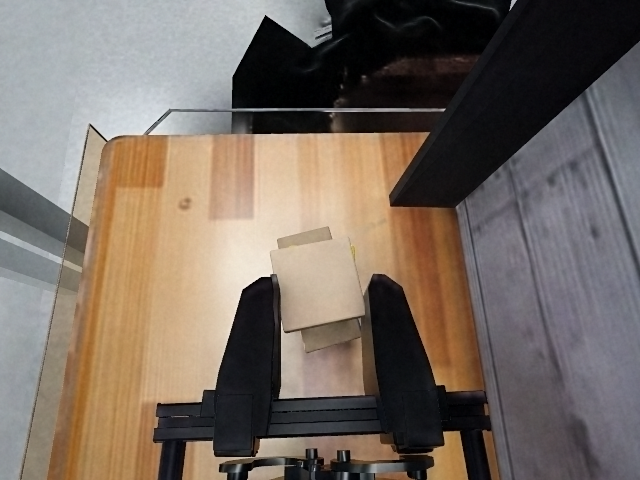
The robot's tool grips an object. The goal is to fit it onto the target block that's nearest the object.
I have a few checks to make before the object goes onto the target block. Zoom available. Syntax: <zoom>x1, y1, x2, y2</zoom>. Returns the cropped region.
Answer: <zoom>240, 230, 410, 400</zoom>
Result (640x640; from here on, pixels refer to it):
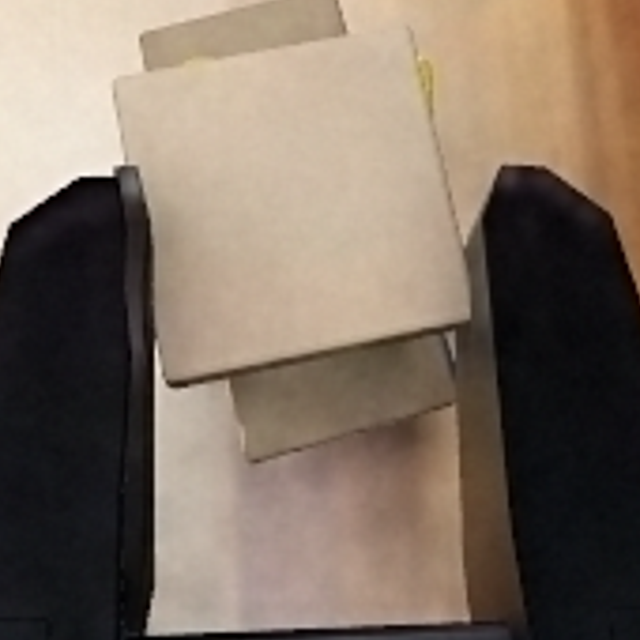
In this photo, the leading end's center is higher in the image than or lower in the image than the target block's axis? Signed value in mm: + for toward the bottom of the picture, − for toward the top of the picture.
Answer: 8.1
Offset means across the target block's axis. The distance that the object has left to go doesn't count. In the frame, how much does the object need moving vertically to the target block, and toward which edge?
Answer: 8.1 mm, toward the top edge
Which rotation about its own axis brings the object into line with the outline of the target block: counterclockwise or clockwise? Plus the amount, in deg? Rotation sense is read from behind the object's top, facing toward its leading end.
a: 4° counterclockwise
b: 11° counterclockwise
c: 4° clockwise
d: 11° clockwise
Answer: d
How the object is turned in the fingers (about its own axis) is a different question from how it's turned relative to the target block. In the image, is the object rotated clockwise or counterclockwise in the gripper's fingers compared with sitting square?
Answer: counterclockwise
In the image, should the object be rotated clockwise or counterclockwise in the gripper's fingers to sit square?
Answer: clockwise
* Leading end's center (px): (284, 219)
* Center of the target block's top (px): (310, 171)
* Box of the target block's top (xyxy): [180, 54, 445, 295]
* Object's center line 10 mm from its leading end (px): (290, 203)
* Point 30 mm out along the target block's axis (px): (331, 102)
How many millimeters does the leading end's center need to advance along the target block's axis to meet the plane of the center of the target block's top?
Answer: Can't tell exactly from nearly end-on: about 4 to 21 mm. A look from the side would settle it.
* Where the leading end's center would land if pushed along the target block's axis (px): (278, 241)
